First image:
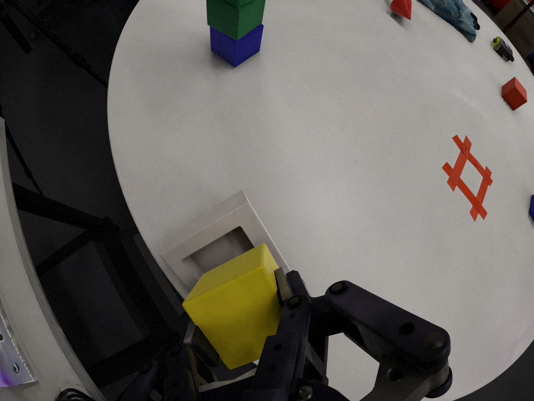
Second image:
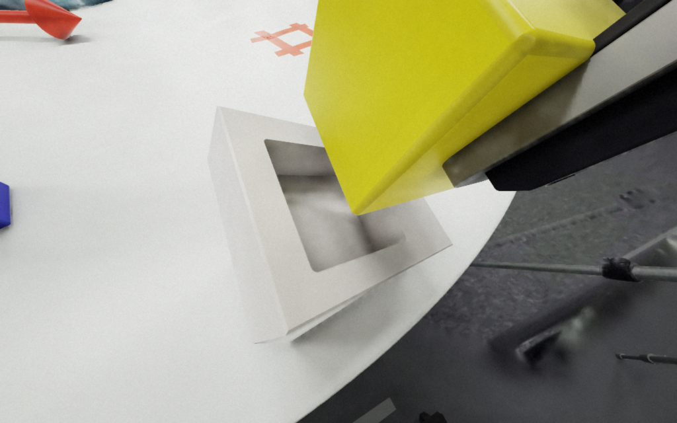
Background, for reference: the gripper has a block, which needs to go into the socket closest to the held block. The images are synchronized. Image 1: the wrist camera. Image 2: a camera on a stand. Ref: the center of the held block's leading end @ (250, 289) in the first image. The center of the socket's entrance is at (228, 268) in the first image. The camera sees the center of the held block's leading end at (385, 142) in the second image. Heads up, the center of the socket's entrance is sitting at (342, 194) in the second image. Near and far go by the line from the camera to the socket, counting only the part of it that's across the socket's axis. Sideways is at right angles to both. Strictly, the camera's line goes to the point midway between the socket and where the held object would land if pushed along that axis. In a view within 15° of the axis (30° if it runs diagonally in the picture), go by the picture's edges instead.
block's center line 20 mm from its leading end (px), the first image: (248, 301)
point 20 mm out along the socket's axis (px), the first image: (231, 284)
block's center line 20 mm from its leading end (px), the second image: (418, 96)
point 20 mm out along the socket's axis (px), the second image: (376, 161)
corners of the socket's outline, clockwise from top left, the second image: (262, 138), (359, 152), (407, 240), (313, 274)
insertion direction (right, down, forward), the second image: [-0.54, 0.50, 0.68]
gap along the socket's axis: 21.4 mm
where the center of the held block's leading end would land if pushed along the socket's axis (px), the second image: (352, 177)
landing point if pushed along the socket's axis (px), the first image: (245, 272)
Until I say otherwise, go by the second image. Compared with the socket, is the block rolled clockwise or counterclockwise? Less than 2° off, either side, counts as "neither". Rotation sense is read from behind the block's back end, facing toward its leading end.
neither
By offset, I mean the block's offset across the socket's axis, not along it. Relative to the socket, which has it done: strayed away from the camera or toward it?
away
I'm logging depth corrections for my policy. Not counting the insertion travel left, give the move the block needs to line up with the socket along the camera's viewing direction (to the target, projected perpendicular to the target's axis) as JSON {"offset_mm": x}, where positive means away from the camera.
{"offset_mm": -13.6}
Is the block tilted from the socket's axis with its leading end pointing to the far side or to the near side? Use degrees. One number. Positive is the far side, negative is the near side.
20
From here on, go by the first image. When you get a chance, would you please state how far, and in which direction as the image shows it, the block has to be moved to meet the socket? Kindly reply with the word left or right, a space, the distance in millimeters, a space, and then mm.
left 12.0 mm
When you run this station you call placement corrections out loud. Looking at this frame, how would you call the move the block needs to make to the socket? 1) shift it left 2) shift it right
1
